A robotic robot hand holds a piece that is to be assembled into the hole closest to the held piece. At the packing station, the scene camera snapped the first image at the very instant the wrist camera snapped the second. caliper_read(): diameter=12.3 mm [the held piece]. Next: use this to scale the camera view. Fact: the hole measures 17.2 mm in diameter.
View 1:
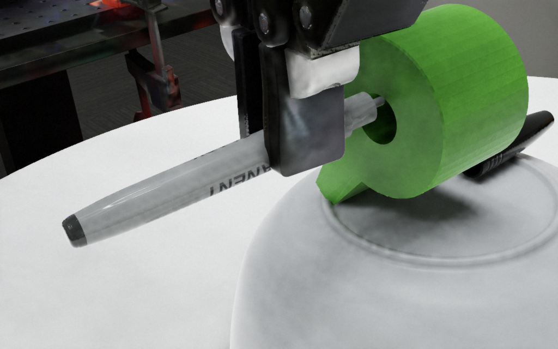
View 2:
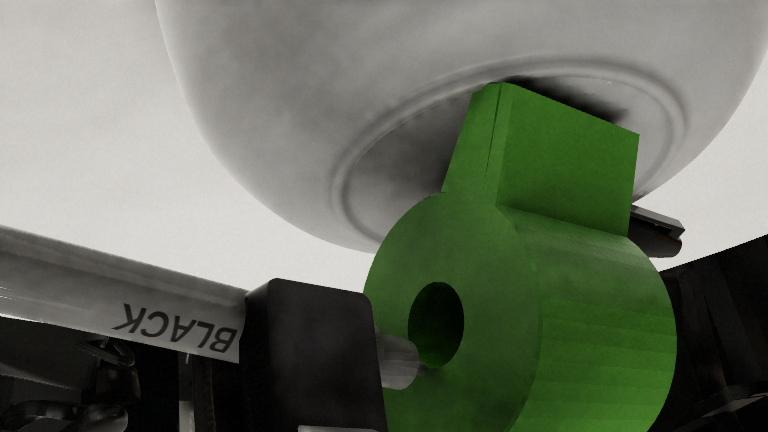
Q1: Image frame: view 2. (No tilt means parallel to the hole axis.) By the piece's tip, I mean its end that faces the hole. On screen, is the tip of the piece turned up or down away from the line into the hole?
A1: down
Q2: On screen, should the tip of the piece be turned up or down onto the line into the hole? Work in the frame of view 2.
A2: up
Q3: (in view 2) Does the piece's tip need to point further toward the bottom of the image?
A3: No
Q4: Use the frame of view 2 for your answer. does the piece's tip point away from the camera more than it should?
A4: yes
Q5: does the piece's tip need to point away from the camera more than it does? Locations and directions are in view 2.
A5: no
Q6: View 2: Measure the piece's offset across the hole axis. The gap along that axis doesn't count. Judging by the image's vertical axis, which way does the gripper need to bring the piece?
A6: Up
